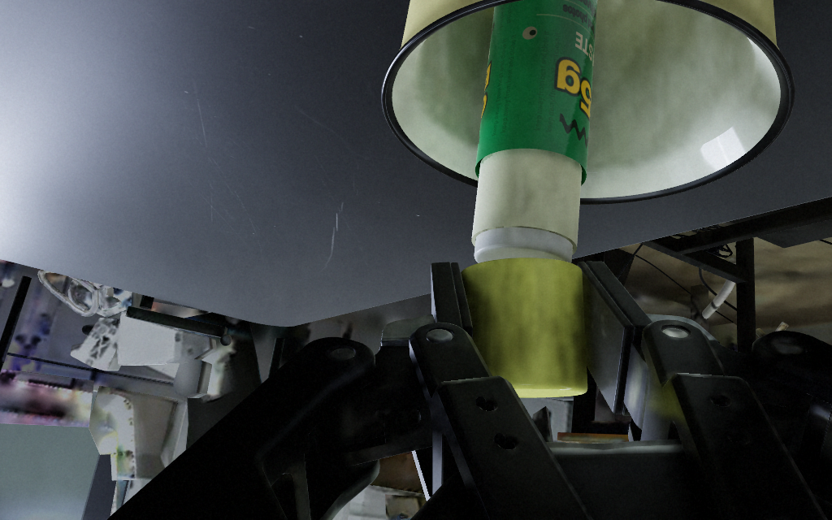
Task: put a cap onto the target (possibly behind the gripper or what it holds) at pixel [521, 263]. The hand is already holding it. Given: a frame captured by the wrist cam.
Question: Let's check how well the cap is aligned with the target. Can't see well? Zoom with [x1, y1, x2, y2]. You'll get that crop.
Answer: [410, 180, 630, 400]
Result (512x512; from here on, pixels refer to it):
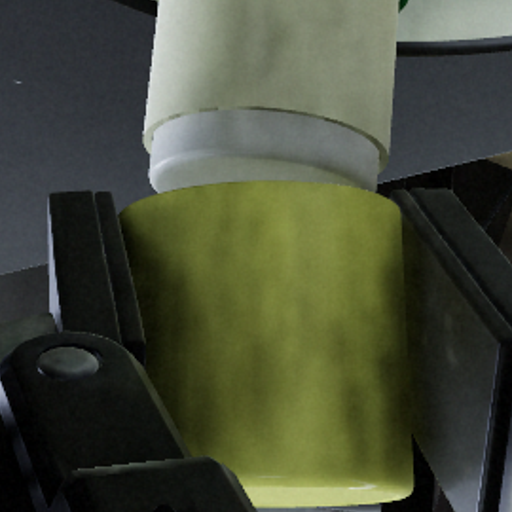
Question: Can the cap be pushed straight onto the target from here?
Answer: No. Swing the cap's tail end 7° left and 3° to the near side, pivoting on its leading end. Move the cap 2 mm to the far side. Then slide it straight on.
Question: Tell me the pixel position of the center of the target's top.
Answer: [260, 194]
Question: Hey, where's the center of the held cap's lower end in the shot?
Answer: [256, 217]
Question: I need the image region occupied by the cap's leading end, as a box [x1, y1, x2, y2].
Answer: [116, 179, 399, 249]
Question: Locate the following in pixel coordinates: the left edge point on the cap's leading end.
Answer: [116, 220]
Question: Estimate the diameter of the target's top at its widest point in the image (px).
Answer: 227 px
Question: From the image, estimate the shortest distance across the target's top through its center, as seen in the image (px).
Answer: 71 px
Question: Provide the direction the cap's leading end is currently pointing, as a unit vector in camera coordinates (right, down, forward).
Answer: [0.01, -0.96, 0.27]
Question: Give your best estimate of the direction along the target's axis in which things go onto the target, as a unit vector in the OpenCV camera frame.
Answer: [0.14, -0.94, 0.30]
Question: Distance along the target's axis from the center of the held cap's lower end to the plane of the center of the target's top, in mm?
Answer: 3 mm
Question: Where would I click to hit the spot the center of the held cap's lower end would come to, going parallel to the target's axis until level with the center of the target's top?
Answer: [259, 187]
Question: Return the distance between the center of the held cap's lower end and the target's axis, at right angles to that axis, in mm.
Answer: 2 mm
